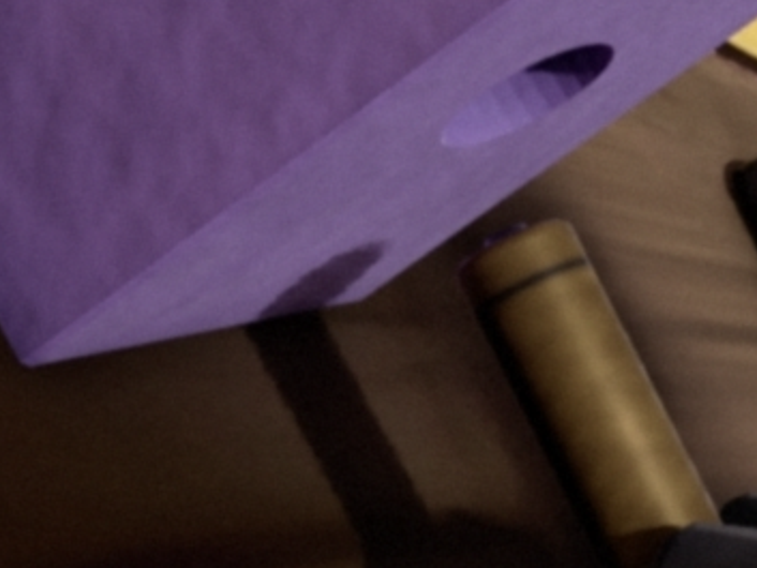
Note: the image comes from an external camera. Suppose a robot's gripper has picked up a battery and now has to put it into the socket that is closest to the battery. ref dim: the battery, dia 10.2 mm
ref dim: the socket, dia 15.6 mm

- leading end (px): [504, 233]
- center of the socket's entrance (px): [529, 95]
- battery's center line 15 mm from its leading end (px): [583, 390]
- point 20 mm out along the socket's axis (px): [652, 301]
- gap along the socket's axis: 8 mm
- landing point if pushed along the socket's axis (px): [460, 158]
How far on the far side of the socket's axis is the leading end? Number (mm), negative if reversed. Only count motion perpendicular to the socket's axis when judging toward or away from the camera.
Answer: 7
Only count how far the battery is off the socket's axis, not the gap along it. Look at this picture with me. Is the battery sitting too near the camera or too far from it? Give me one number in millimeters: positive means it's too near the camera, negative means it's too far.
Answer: -7 mm
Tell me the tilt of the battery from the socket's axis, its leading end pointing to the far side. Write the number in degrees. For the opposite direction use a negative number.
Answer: -1
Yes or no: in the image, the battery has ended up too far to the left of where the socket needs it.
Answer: Yes
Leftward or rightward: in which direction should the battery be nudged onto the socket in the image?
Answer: Rightward
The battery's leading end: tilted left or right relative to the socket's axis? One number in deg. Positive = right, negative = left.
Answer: 4
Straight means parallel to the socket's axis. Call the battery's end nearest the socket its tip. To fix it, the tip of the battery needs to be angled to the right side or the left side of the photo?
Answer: It needs to be angled to the left side.
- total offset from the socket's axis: 10 mm
